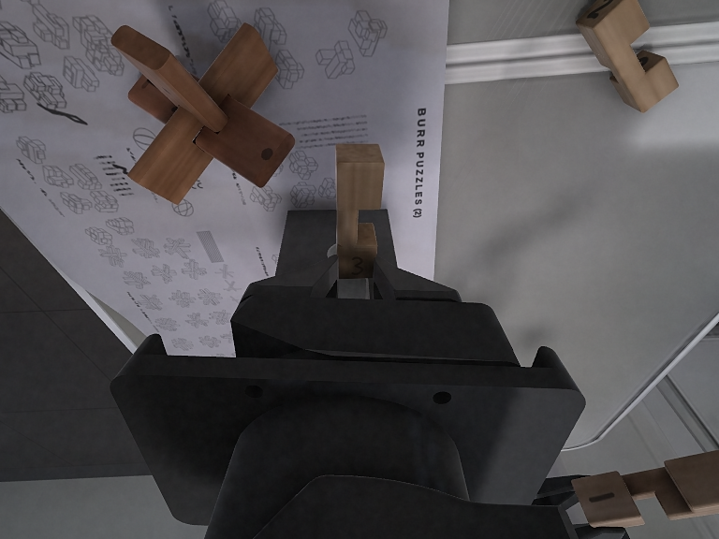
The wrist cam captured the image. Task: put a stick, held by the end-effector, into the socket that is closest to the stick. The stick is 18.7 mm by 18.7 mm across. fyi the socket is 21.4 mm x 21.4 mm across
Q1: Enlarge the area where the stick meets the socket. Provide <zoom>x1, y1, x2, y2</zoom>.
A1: <zoom>250, 150, 440, 340</zoom>
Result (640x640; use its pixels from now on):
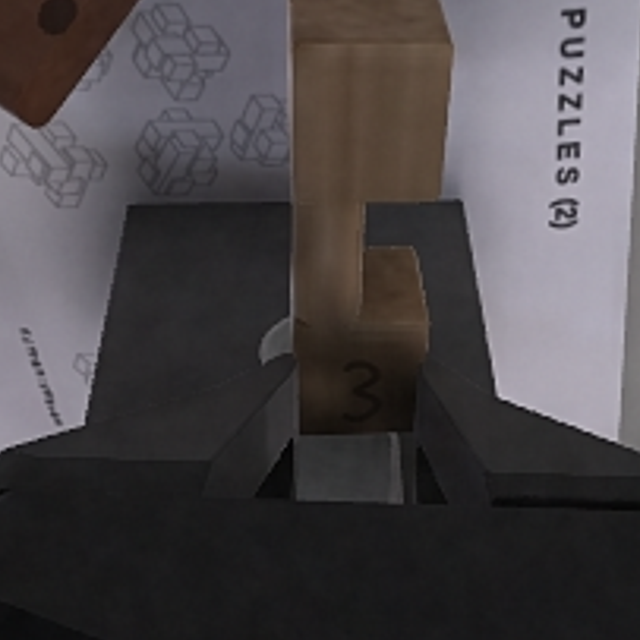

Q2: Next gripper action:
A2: Turn the stick 2° clockwise, as seen from its tail end. Move the stick 4.1 mm to the left and 4.3 mm nearer to the camera. Then slide it straight in.

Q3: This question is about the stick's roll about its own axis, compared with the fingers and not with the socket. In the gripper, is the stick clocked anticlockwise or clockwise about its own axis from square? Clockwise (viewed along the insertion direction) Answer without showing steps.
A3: anticlockwise

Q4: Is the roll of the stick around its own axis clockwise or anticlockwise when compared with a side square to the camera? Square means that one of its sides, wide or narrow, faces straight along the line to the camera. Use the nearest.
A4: anticlockwise

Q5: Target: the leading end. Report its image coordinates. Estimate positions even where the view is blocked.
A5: (353, 395)

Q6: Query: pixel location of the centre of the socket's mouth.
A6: (327, 481)

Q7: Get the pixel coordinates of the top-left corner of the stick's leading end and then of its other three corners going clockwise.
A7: (290, 357), (407, 354), (420, 435), (295, 439)

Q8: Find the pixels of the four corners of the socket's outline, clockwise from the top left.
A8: (262, 436), (391, 433), (398, 531), (258, 534)

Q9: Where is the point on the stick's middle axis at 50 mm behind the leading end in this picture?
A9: (364, 100)

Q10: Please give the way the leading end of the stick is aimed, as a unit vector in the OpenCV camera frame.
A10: [-0.04, 0.74, 0.67]

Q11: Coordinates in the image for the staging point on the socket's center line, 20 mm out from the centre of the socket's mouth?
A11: (326, 389)

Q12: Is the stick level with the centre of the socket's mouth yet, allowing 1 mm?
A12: no

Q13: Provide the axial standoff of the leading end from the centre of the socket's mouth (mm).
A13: 14.7 mm

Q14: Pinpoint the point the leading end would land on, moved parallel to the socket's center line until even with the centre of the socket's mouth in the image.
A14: (353, 462)

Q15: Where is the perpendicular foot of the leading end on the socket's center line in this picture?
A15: (326, 415)

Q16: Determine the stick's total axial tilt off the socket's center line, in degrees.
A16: 2°
